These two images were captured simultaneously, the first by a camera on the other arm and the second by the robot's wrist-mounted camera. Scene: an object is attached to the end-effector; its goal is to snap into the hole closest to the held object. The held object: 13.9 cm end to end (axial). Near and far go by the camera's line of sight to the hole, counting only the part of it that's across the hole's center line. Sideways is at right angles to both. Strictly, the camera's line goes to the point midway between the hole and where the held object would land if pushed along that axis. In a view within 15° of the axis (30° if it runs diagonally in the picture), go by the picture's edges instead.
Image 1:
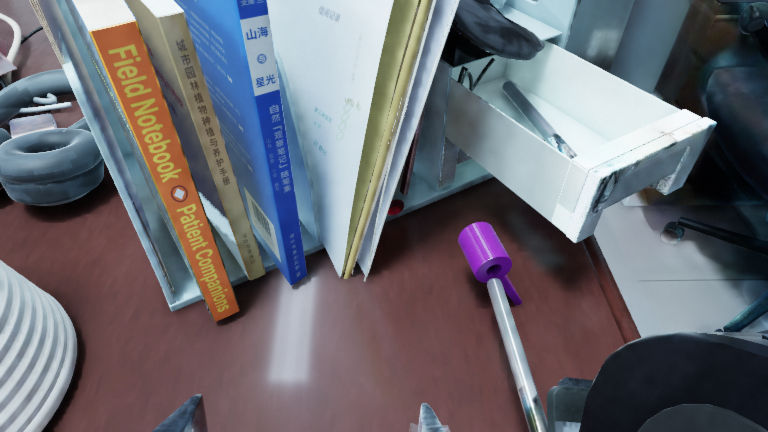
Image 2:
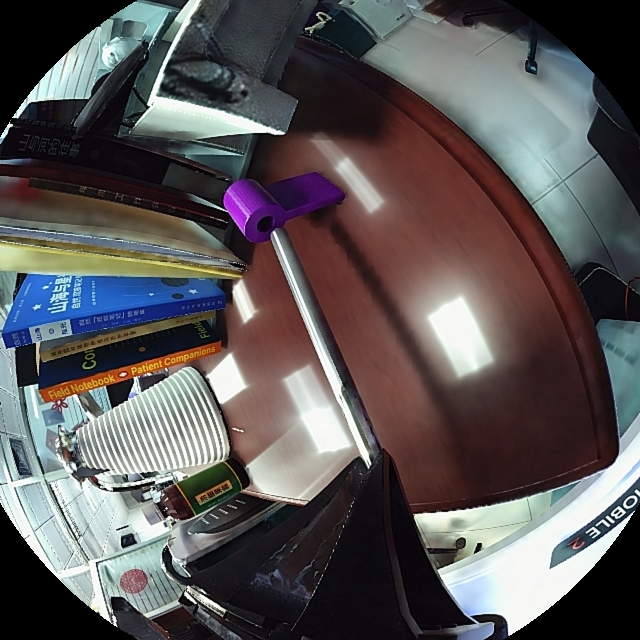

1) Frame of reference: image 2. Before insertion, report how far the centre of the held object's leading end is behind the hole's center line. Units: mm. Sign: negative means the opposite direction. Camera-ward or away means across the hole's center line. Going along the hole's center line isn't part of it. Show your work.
Image 2: leading end at (277, 231), hole at (265, 224)
Image 1: leading end at (493, 281), hole at (493, 270)
Let g be the gap along the axis, d the offset away from image 2's camera, and s the offset to the right in image 2
s ≈ 2.4 mm
In image 2 it looks 7.3 mm out along the axis: 0.71 g + 0.7 d - 0.01 s = 7.3
In image 1 it looks -3.9 mm across the axis (right is positive): -0.86 d + 0.51 s = -3.9
Solving: g = 4.4 mm, d = 6.0 mm
=> 6.0
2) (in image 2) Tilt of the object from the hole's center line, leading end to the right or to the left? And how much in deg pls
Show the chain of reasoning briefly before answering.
Leading end at (277, 231)
50 mm back along its center line: (310, 307)
If it were straight, that would be at (330, 294)
The difference has a component of 24.3 px to the left
At about 2.14 px/mm, that's 24.3 / 2.14 = 11.4 mm
Its rear end leans asin(11.4 / 50) = 13° that way, so its leading end points to the right
=> Right, 13°
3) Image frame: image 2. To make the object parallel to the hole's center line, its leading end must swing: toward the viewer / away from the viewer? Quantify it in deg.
Away, 1°
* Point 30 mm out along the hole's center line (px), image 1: (512, 305)
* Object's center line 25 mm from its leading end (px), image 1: (502, 309)
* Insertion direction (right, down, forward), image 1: [-0.25, -0.67, 0.70]
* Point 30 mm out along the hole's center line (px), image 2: (293, 258)
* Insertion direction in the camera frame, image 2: [-0.57, -0.75, 0.34]
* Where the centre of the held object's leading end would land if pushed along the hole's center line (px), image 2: (274, 227)
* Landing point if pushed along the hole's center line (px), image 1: (490, 276)
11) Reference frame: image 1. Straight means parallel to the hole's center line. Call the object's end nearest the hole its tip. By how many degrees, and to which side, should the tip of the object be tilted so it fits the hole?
7° to the left
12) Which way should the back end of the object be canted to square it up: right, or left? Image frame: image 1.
It should be canted right.
